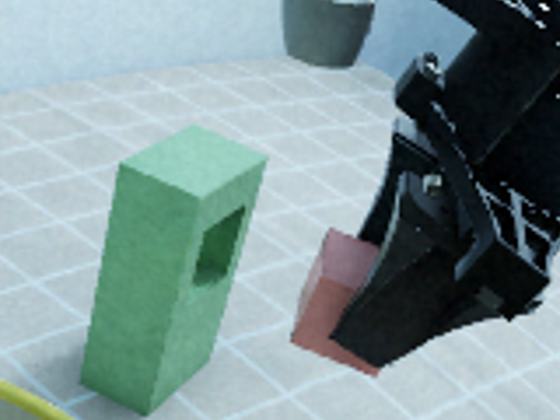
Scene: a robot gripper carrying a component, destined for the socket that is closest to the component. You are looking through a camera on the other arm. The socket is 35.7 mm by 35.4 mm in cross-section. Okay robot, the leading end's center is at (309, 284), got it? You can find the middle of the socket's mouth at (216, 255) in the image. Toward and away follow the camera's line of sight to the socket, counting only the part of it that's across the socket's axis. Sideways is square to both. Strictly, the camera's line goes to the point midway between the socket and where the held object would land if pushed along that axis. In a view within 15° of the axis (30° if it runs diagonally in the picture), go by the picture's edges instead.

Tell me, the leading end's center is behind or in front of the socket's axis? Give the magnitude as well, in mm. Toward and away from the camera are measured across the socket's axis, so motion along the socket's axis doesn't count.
Can't tell exactly from this view: somewhere between 13.0 mm in front and 5.0 mm behind. I'd look again from closer, or from another side.

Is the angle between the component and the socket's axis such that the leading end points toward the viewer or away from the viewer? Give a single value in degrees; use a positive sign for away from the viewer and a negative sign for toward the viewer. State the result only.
-18

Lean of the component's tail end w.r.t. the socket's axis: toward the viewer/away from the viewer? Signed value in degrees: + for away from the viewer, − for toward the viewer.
18

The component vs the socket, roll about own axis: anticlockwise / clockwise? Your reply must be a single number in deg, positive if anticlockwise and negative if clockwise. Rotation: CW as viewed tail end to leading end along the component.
4
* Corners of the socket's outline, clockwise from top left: (204, 231), (247, 202), (226, 276), (184, 309)
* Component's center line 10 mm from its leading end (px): (334, 294)
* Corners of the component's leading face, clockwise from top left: (329, 225), (320, 274), (288, 343), (299, 292)
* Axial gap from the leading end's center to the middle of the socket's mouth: 37.7 mm
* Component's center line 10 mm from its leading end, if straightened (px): (333, 297)
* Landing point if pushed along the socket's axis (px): (218, 238)
